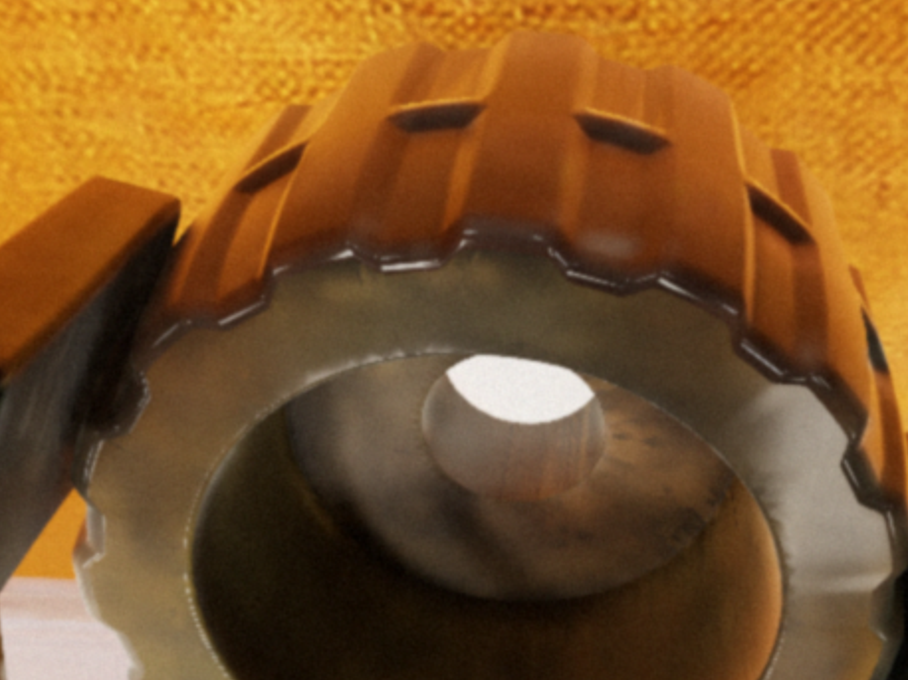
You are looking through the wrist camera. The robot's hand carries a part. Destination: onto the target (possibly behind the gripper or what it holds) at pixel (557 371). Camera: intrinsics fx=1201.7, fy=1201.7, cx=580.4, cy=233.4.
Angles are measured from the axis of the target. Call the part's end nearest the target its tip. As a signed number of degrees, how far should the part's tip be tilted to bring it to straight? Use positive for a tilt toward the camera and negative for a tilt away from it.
+5°
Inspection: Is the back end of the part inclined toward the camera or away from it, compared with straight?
The back end is inclined 5° toward the camera.
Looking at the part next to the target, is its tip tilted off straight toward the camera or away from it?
Its tip is tilted off away from the camera.
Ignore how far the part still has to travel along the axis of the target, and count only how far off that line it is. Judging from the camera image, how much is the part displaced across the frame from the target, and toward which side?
3.2 mm toward the left
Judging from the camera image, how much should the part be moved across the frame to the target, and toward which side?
3.2 mm toward the right
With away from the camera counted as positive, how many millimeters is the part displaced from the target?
-6.1 mm
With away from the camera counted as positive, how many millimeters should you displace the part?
6.1 mm
